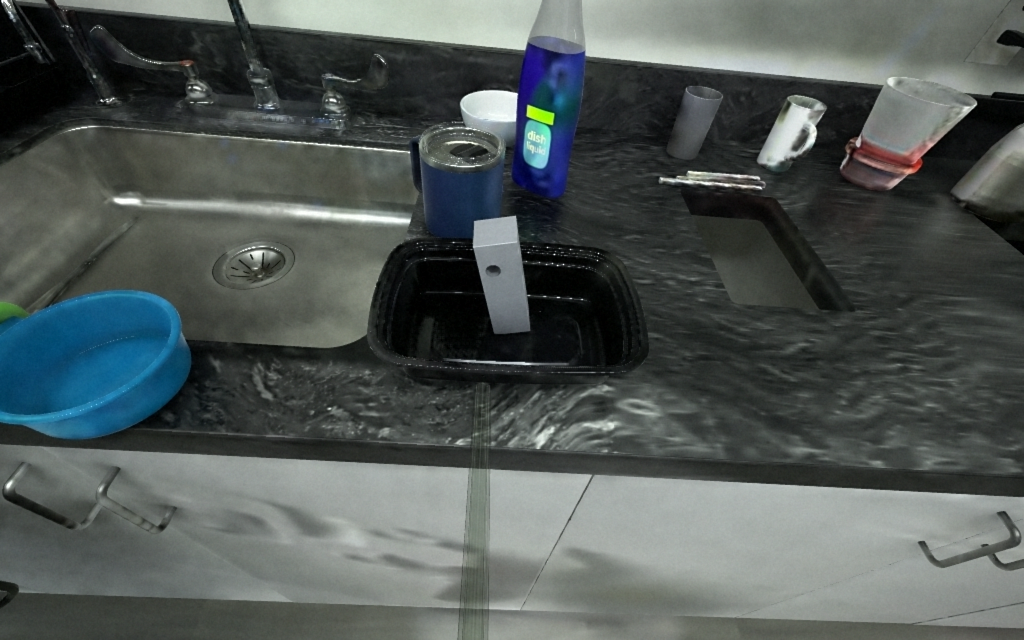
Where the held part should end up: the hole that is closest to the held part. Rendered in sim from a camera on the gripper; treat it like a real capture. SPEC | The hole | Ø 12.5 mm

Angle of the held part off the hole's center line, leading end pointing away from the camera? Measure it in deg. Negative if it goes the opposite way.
+19
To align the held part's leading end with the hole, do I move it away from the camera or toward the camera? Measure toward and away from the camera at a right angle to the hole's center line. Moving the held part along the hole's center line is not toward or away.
away
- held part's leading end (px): [482, 388]
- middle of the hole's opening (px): [493, 271]
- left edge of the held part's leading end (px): [474, 388]
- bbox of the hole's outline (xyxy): [485, 265, 500, 276]
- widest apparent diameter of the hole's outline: 16 px
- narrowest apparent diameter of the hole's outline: 12 px
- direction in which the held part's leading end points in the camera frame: [-0.04, -0.47, 0.88]
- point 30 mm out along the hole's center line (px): [493, 297]
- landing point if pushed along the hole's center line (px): [484, 268]
